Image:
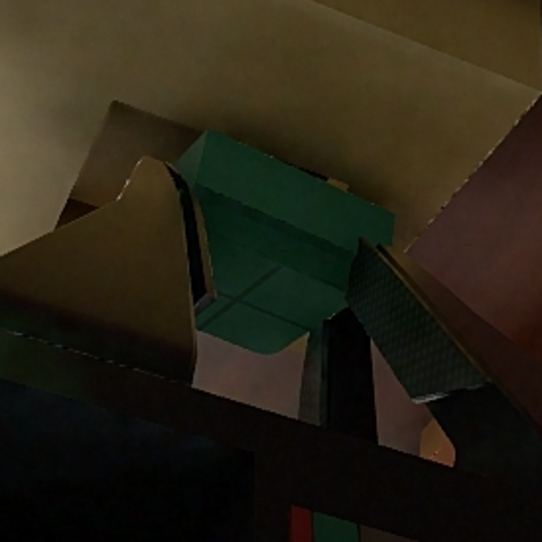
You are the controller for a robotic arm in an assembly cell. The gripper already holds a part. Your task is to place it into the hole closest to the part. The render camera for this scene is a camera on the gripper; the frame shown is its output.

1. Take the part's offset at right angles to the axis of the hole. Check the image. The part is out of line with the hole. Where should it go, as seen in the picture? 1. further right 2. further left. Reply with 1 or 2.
2
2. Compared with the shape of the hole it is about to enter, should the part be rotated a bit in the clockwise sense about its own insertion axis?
No
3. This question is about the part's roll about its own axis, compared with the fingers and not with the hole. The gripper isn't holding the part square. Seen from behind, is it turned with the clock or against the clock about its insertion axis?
It's turned with the clock.
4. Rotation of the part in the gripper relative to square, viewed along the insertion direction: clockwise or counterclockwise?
Clockwise
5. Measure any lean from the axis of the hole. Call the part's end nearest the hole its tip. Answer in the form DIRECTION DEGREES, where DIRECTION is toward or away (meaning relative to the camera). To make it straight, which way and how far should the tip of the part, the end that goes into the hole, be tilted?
away 5
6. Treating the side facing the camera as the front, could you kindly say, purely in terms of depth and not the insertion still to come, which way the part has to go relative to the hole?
Toward the back
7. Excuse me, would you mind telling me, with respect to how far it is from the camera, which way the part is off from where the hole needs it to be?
Too near the camera
